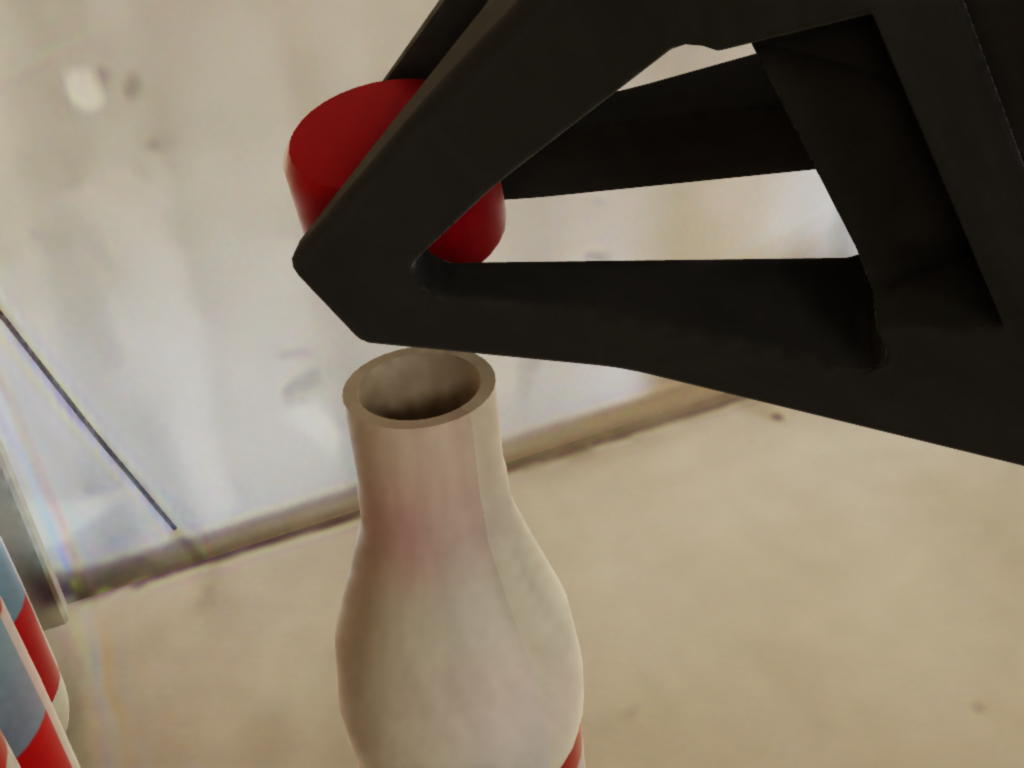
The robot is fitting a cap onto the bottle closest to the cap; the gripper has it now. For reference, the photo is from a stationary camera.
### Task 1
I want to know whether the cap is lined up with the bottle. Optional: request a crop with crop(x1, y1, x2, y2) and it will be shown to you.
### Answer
crop(150, 50, 600, 500)
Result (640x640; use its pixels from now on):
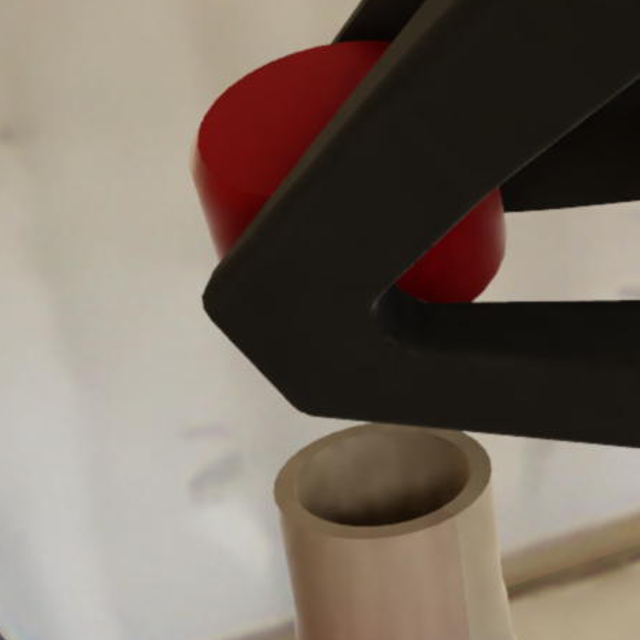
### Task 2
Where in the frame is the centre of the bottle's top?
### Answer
[382, 476]
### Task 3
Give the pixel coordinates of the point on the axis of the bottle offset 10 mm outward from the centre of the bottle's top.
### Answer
[369, 385]
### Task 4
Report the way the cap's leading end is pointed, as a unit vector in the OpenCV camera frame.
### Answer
[0.13, 0.68, 0.72]
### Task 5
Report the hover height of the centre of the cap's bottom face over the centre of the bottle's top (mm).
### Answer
23.5
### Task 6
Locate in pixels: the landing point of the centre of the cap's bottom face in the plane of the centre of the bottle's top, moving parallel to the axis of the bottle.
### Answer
[397, 477]
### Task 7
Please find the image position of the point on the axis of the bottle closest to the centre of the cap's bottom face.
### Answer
[350, 252]
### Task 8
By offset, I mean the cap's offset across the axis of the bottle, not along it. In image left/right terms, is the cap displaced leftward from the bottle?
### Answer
No
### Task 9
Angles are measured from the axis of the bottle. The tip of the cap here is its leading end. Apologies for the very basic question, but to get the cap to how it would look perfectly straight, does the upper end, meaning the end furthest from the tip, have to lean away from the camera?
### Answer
Yes
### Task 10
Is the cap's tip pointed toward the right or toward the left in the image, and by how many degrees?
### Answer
Toward the right, 5°
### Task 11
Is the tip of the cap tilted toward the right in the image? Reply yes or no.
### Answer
yes
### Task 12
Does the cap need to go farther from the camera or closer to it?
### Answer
Farther from the camera, by 0.6 mm.
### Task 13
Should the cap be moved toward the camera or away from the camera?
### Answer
away from the camera
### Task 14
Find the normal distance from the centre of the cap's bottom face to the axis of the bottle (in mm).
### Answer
1.5
